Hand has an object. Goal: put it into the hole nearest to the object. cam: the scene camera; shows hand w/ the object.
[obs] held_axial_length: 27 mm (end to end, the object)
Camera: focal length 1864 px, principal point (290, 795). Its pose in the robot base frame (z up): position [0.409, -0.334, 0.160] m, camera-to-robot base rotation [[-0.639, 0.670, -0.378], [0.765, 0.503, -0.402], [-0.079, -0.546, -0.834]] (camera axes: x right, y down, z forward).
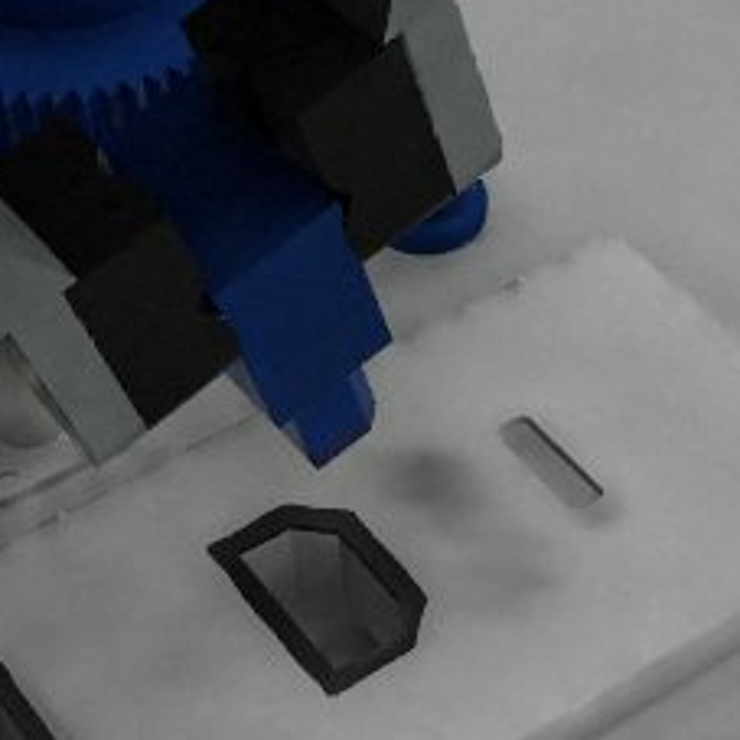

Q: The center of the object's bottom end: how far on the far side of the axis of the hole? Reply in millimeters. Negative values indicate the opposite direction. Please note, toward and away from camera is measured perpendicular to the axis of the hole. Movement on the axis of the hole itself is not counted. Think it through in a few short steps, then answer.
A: Lower end at (302, 390), hole at (326, 587)
Gap along the axis ≈ 23.1 mm
Pushed straight in, it lands at (319, 557)
Its miss has a component of 30.4 px away from the camera
Scale that way ≈ 7.72 px/mm
Offset = 30.4 / 7.72 = 3.9 mm
=> 3.9

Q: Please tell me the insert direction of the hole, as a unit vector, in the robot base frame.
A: [0.00, 0.00, -1.00]

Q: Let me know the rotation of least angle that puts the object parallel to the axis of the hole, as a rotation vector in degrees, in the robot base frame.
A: [-5, -13, 0]

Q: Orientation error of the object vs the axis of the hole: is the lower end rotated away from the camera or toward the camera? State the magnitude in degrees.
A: 6° away

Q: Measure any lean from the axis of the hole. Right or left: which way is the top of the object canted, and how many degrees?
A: Left, 13 degrees

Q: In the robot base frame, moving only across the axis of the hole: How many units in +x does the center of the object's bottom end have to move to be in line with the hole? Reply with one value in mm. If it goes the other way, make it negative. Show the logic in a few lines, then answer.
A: Move right ≈ 0.4 mm, along [-0.69, 0.72, 0.00]
Move away from the camera ≈ -3.9 mm, along [-0.72, -0.69, 0.00]
x: 0.4 × -0.69 + -3.9 × -0.72 = 2.5 mm
=> 2.5

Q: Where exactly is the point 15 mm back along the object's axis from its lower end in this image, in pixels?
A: (250, 280)

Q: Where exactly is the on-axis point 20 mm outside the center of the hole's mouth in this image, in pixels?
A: (312, 445)

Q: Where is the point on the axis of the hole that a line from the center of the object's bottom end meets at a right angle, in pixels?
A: (310, 421)

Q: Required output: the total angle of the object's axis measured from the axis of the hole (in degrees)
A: 14
